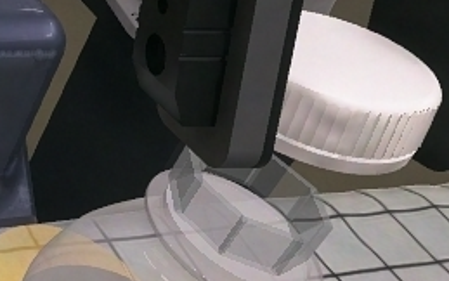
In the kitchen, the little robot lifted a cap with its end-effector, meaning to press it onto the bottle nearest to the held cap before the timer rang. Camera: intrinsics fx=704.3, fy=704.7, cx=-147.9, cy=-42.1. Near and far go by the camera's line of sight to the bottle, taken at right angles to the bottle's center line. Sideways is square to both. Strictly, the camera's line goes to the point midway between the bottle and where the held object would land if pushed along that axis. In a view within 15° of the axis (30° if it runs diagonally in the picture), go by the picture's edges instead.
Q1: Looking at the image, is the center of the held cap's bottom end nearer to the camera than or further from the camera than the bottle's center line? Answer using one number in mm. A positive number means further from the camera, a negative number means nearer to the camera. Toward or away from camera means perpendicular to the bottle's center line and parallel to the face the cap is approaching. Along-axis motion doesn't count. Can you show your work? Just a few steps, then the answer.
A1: Bottom at (304, 113), bottle at (257, 184)
Gap along the axis ≈ 15.9 mm
Pushed straight on, it lands at (256, 181)
Its miss has a component of 1.9 px further from the camera
Scale that way ≈ 2.97 px/mm
Offset = 1.9 / 2.97 = 0.6 mm
Answer: 0.6
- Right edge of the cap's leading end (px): (410, 159)
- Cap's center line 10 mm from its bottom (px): (325, 61)
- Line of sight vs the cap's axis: 61°
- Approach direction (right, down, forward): [-0.22, 0.85, 0.47]
